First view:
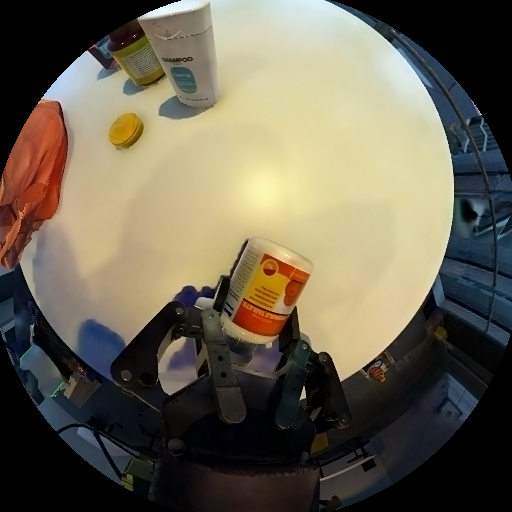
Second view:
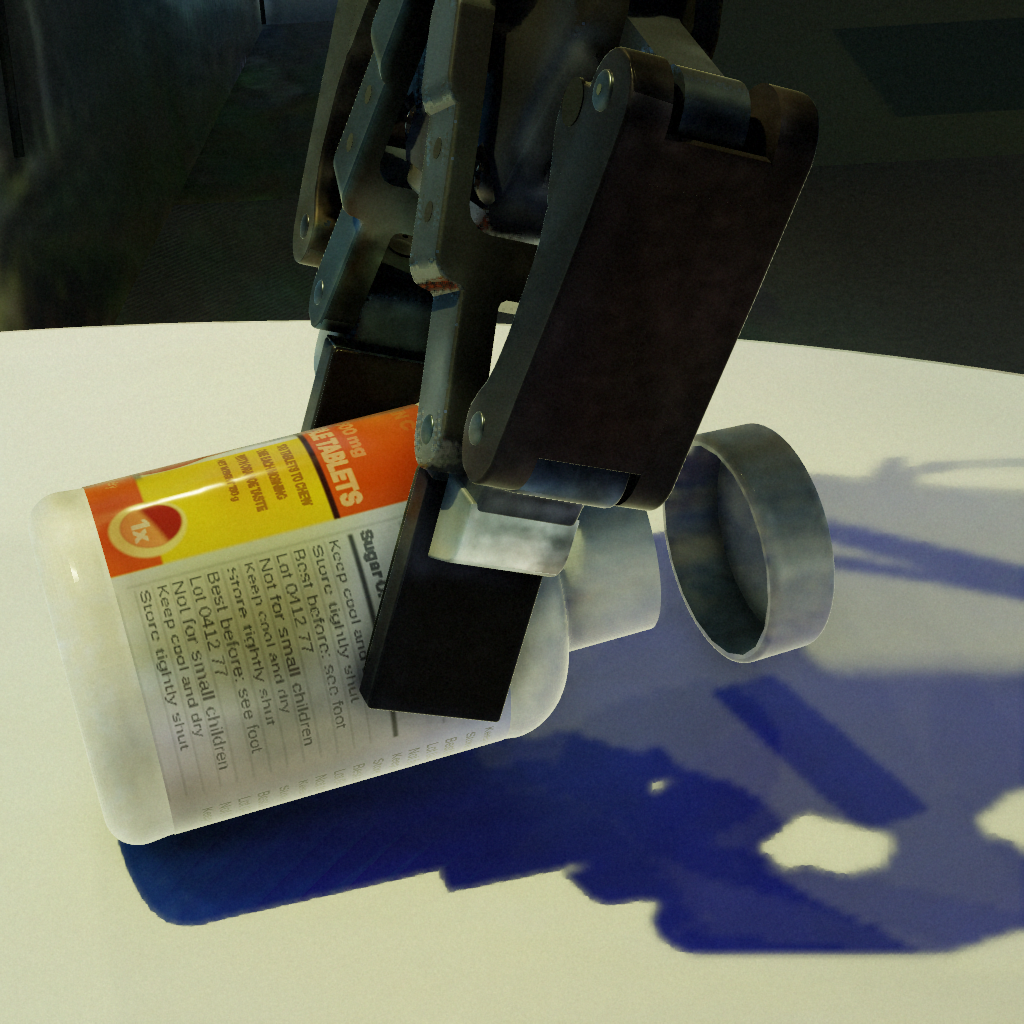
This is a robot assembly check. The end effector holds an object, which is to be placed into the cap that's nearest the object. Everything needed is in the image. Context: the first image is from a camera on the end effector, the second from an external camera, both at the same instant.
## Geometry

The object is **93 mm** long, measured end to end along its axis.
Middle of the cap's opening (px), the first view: (233, 350)
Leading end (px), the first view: (236, 342)
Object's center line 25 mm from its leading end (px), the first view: (248, 320)
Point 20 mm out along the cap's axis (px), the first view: (239, 335)
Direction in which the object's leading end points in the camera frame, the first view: [-0.43, 0.90, 0.06]
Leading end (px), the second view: (621, 527)
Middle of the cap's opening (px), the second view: (714, 550)
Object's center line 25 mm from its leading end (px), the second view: (478, 566)
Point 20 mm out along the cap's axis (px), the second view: (608, 577)
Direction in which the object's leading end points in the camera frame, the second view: [0.95, -0.25, 0.21]
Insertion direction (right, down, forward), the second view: [0.92, -0.22, 0.34]
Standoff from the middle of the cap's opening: 18 mm
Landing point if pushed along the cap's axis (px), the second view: (718, 503)
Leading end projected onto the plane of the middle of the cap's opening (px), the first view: (231, 356)
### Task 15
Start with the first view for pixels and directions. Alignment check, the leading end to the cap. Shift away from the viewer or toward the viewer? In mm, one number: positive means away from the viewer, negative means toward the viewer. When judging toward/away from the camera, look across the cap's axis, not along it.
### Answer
10
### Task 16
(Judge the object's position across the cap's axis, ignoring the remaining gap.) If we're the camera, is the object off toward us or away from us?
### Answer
toward us
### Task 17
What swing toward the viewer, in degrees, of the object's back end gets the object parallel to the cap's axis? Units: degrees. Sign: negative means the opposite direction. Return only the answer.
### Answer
6
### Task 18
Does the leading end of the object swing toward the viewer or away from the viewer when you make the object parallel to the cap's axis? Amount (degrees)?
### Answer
6° away
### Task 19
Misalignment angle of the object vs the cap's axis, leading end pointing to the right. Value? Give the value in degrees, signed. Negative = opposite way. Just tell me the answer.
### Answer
-5
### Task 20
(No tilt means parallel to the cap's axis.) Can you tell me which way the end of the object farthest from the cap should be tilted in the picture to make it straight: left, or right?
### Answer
Left
